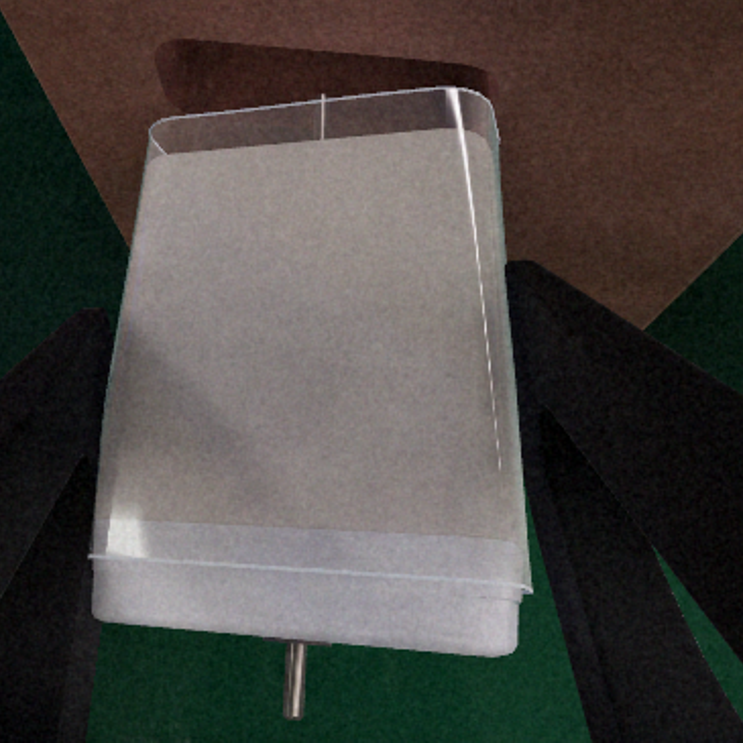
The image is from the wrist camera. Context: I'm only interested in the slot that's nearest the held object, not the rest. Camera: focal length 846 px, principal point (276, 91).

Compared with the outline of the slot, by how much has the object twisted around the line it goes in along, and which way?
Anticlockwise, 15°.
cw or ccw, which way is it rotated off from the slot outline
ccw
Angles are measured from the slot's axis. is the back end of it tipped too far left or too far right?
right
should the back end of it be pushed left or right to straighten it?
left
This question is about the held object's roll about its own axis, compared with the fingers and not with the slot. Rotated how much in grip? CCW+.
+16°
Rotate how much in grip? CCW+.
-16°
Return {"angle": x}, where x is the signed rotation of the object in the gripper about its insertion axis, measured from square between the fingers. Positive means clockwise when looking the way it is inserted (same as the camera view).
{"angle": -16}
